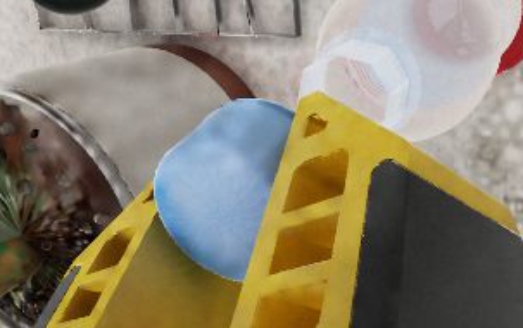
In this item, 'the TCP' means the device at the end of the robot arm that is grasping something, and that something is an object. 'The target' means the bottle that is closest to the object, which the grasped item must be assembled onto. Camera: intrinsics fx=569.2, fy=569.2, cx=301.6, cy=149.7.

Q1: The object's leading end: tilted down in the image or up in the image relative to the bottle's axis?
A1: up

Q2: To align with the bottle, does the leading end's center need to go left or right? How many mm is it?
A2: 4.3 mm right

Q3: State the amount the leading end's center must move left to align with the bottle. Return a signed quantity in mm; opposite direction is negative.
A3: -4.3

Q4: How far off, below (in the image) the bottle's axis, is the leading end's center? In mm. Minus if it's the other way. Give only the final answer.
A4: +5.7
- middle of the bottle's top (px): (344, 101)
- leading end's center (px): (267, 168)
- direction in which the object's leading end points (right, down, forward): [0.40, -0.47, 0.79]
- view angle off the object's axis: 42 degrees
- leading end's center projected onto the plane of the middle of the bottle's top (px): (327, 121)
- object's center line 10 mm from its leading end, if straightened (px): (244, 186)
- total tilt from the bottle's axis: 9 degrees
